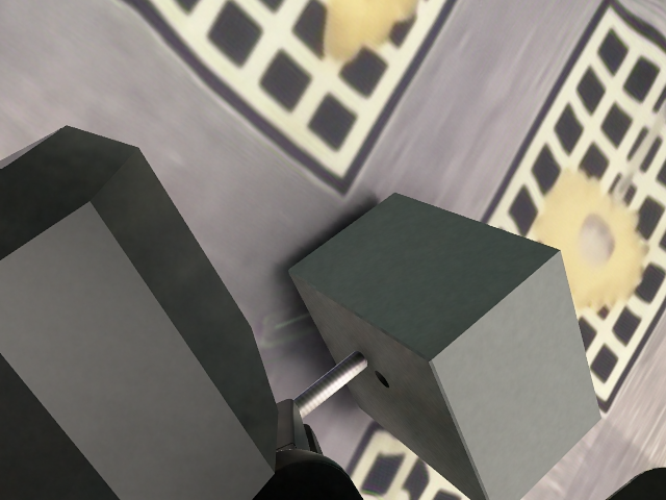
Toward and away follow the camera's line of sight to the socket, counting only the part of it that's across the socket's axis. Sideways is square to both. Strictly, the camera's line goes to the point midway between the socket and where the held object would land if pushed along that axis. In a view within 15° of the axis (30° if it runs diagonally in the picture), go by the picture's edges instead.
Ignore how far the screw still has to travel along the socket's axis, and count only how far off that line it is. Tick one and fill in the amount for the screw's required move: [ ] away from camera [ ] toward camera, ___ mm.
Away from camera, 4.1 mm

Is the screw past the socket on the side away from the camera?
No

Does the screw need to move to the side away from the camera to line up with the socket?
Yes

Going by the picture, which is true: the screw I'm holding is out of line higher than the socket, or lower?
higher

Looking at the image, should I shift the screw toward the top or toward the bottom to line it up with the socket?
Shift it toward the bottom of the image.
